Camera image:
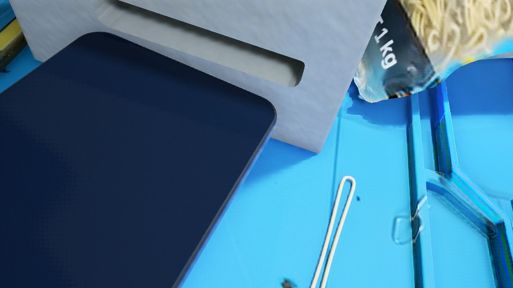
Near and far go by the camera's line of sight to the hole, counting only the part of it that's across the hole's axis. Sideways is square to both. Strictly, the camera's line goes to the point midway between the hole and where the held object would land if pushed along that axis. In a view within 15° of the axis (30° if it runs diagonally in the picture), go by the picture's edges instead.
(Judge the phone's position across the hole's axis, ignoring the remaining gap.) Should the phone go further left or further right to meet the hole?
left
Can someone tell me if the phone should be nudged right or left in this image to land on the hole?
It should be nudged left.
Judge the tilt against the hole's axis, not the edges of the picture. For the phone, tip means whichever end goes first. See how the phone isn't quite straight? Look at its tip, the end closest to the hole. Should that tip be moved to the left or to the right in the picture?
Left
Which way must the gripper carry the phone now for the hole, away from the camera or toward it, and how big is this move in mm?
Toward the camera, 5.3 mm.
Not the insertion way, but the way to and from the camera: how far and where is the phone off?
5.3 mm too far from the camera
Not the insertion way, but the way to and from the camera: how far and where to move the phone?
5.3 mm closer to the camera
